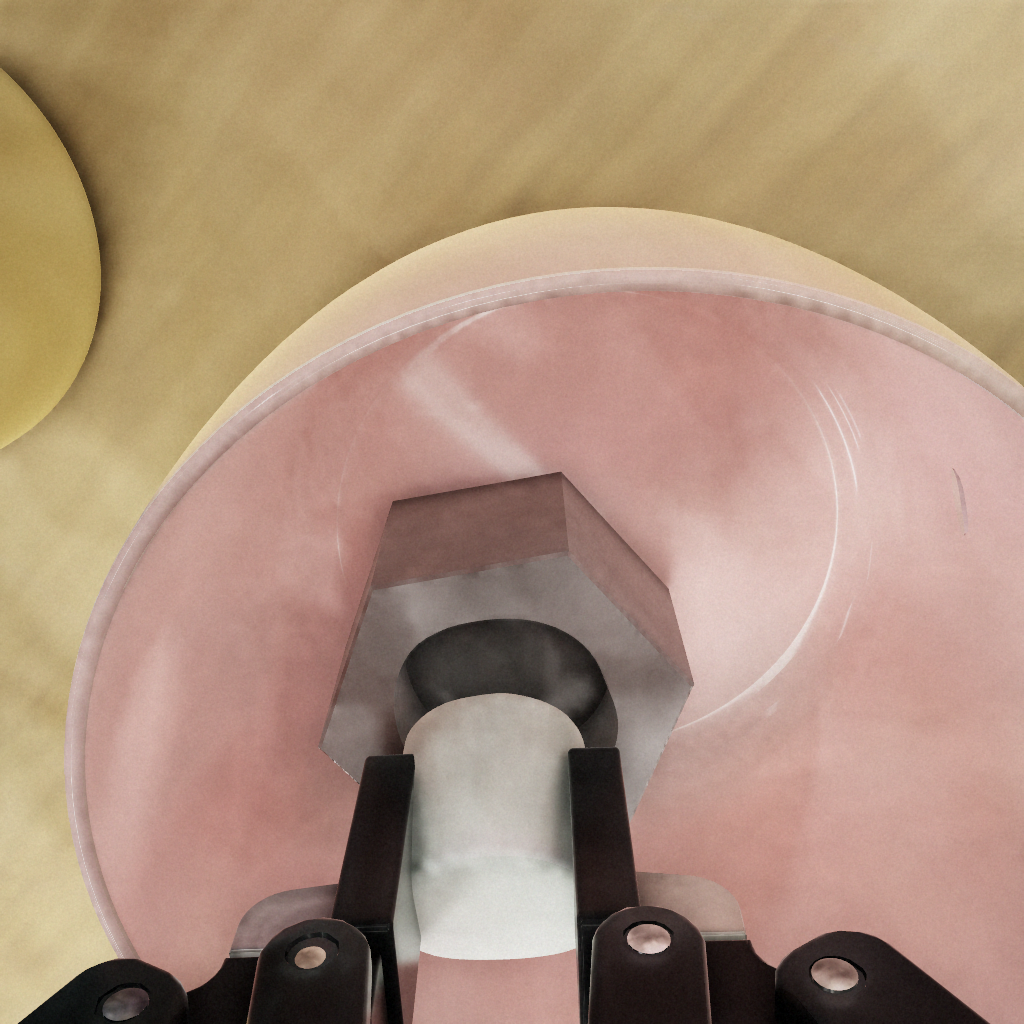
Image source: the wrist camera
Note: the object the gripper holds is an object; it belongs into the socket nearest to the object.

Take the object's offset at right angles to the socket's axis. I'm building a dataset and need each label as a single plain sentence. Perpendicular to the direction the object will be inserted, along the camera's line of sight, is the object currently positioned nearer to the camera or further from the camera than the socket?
It is positioned further from the camera.

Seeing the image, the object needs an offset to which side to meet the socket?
The right

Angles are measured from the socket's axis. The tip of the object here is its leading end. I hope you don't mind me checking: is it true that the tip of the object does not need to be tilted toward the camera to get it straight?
Yes

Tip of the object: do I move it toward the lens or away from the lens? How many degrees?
Away from the lens, 19°

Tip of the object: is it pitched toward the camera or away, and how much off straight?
Toward, 19°
